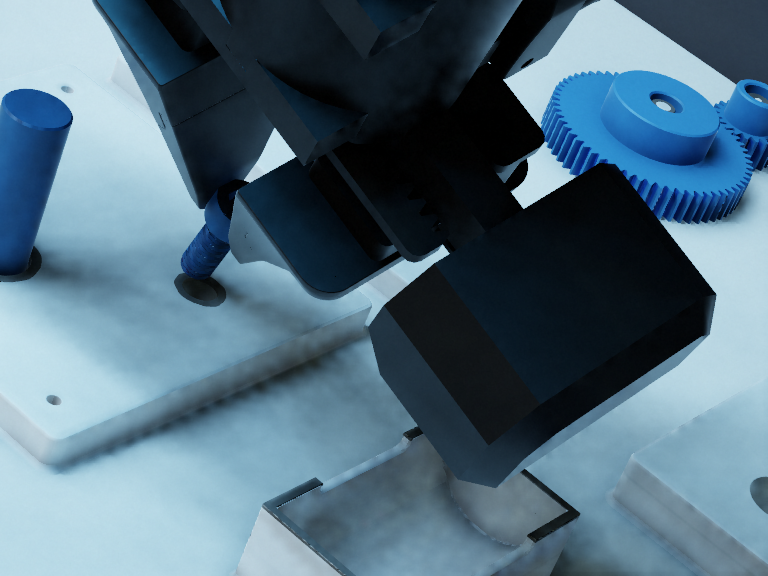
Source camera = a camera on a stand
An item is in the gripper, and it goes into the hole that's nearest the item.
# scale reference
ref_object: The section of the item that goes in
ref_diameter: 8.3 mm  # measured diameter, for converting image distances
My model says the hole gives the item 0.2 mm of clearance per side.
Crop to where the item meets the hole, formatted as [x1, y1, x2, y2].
[110, 170, 280, 340]
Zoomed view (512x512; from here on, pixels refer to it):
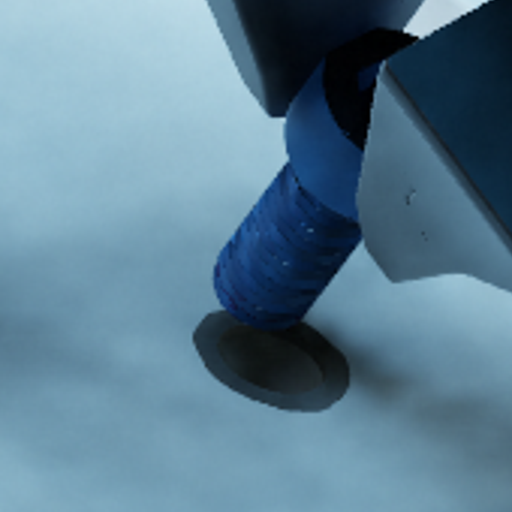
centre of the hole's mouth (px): (272, 358)
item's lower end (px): (261, 285)
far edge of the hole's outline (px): (282, 328)
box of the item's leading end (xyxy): [211, 240, 310, 331]
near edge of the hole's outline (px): (261, 388)
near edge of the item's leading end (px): (243, 324)
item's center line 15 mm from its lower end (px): (334, 187)
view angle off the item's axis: 39°
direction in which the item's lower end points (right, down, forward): [-0.43, 0.49, 0.75]
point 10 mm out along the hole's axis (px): (309, 257)
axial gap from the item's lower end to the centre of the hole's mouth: 3.3 mm
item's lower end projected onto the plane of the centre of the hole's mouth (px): (249, 319)
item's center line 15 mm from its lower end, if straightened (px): (316, 132)
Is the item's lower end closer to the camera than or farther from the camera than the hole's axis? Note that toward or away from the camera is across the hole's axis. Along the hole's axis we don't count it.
farther
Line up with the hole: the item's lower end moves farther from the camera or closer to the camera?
closer
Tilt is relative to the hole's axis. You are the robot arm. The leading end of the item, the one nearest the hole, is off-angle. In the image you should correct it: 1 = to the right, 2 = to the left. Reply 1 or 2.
1
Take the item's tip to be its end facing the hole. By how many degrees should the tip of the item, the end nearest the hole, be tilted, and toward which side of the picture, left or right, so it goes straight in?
11° to the right
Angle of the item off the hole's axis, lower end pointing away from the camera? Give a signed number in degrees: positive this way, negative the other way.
19
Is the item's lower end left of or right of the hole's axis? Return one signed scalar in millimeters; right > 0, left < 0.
-2.8
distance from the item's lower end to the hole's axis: 4.9 mm
